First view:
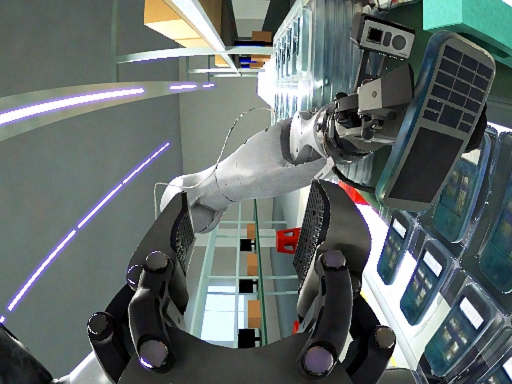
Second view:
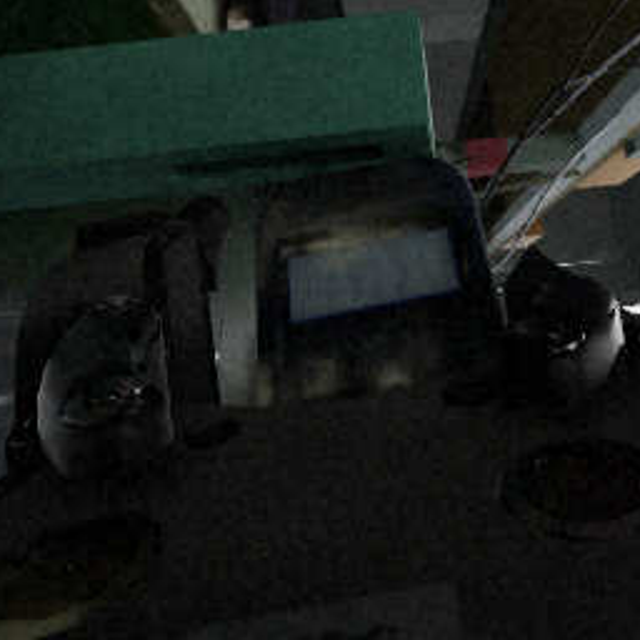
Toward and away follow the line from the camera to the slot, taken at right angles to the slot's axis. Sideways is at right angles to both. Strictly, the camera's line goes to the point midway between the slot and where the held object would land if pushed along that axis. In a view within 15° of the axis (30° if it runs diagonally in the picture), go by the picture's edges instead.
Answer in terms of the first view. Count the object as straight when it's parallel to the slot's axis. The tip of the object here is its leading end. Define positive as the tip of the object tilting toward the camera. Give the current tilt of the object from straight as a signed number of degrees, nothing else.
7
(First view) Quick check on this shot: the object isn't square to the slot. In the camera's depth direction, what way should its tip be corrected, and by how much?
Away from the camera, 7°
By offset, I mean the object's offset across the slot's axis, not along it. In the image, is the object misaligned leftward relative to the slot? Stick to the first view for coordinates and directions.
Yes
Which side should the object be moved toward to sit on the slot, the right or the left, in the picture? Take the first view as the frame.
right
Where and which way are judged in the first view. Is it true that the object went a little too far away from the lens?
No
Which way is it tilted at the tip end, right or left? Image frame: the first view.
right
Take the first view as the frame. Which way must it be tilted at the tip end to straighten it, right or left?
left
